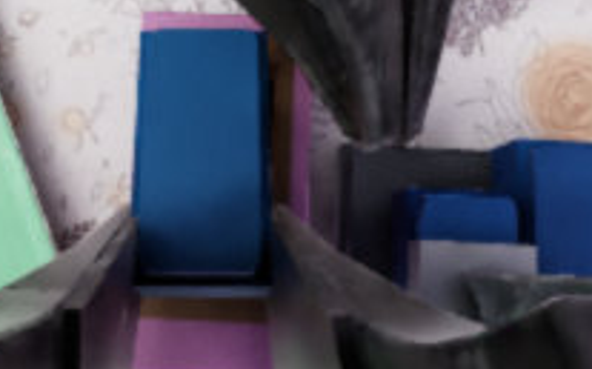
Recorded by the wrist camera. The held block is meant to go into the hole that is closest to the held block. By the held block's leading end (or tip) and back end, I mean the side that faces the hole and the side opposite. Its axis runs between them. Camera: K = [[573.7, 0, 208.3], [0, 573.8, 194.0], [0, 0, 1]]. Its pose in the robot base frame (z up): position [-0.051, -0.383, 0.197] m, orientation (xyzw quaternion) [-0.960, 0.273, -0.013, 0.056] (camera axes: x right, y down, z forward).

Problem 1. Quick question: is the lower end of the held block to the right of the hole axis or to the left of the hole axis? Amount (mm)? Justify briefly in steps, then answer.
Leading end at x=203, y=176, hole at x=216, y=173
Gap along the axis ≈ 9.3 mm
Pushed straight in, it lands at x=204, y=180
Its miss has a component of 12.1 px to the left
Scale that way ≈ 3.55 px/mm
Offset = 12.1 / 3.55 = 3.4 mm
Final answer: left, 3.4 mm
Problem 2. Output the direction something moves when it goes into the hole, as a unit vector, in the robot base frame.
[0.00, 0.00, -1.00]
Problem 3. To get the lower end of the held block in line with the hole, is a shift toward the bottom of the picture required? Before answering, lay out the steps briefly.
Leading end at x=203, y=176, hole at x=216, y=173
Gap along the axis ≈ 9.3 mm
Pushed straight in, it lands at x=204, y=180
Its miss has a component of 7.3 px toward the bottom of the picture
Scale that way ≈ 3.51 px/mm
Offset = 7.3 / 3.51 = 2.1 mm
Final answer: no
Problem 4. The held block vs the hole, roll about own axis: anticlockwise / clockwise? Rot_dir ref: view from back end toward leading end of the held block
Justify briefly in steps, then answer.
Across its leading end, its midline runs from x=144, y=175 to x=264, y=176
Matched to the hole, that would run from x=144, y=173 to x=264, y=178
So it's rolled about 2° anticlockwise
Final answer: anticlockwise
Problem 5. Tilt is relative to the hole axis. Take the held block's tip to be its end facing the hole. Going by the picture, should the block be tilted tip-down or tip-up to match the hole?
tip-up
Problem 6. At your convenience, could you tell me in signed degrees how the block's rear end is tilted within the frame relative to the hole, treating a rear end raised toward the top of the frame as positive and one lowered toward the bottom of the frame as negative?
+10°
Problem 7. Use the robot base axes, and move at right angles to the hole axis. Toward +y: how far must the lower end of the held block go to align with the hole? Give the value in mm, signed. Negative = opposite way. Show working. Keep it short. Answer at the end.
Move to the right ≈ 3.4 mm, along [0.85, -0.53, 0.00]
Move toward the bottom of the picture ≈ -2.1 mm, along [-0.53, -0.85, 0.00]
y: 3.4 × -0.53 + -2.1 × -0.85 = 0.0 mm
Final answer: 0.0
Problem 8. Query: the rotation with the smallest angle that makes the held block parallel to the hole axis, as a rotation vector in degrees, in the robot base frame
[9, -5, 0]
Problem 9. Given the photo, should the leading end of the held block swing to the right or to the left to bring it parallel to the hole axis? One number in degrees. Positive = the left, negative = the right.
+1
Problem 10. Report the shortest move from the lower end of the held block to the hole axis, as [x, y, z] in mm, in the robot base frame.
[4.0, 0.0, 0.0]
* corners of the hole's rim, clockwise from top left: x=163, y=58, x=280, y=63, x=272, y=294, x=149, y=288
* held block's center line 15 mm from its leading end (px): x=202, y=156
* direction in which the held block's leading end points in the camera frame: [0.02, 0.29, 0.96]
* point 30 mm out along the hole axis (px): x=217, y=153
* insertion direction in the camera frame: [0.01, 0.12, 0.99]
